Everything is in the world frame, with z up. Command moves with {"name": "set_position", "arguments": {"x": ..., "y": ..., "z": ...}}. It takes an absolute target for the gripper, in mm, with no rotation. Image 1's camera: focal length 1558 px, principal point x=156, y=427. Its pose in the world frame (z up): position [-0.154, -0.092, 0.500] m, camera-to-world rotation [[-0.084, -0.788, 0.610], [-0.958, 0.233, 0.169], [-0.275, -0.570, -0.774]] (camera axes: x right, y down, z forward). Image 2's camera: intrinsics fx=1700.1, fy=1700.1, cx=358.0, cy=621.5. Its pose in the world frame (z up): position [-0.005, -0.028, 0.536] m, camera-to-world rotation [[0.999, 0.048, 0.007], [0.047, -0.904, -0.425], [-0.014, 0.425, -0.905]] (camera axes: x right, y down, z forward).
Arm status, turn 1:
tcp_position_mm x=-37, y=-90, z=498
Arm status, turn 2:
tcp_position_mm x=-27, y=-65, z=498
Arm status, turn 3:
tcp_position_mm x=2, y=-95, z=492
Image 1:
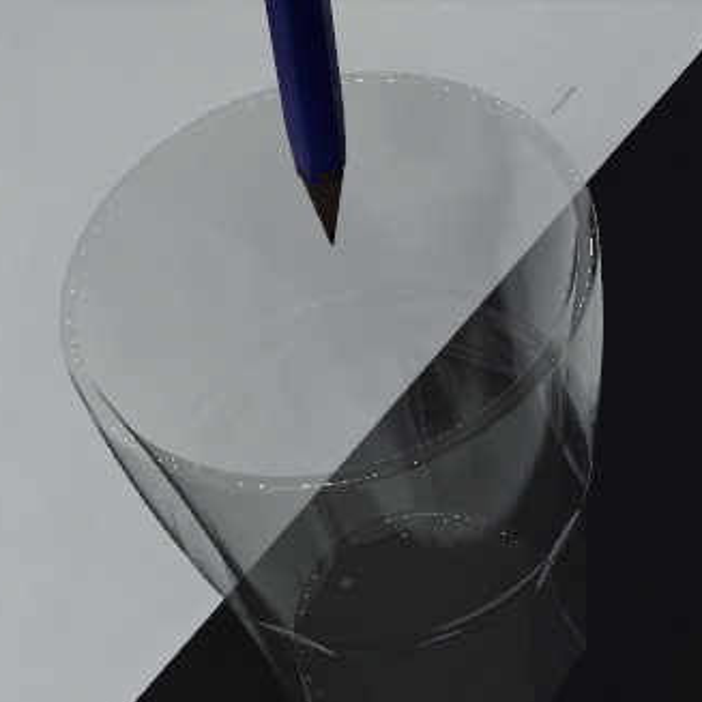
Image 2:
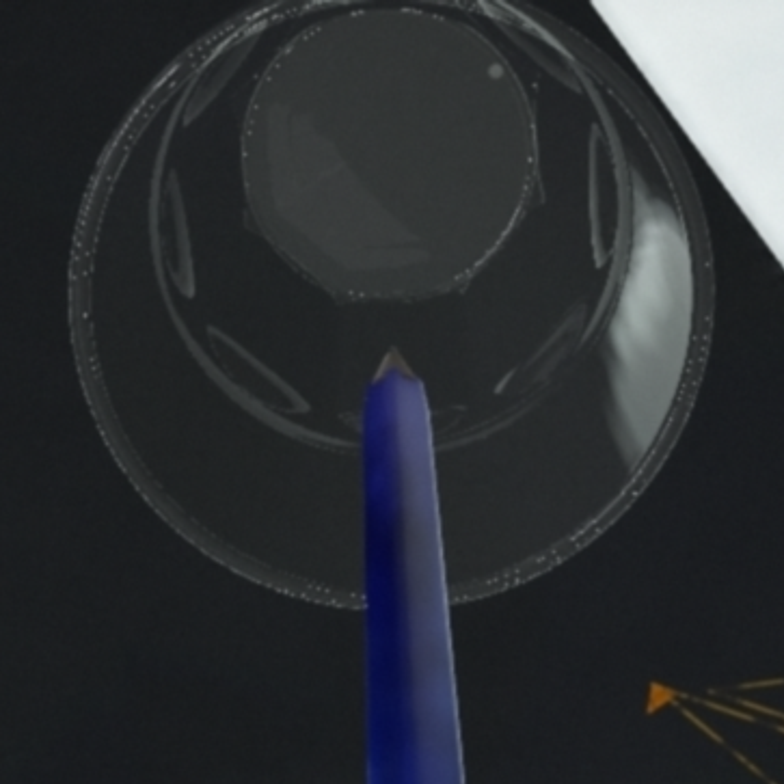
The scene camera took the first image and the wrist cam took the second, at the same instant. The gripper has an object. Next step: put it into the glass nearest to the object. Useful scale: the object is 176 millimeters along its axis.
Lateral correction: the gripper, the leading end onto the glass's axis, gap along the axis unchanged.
{"name": "set_position", "arguments": {"x": 2, "y": -92, "z": 492}}
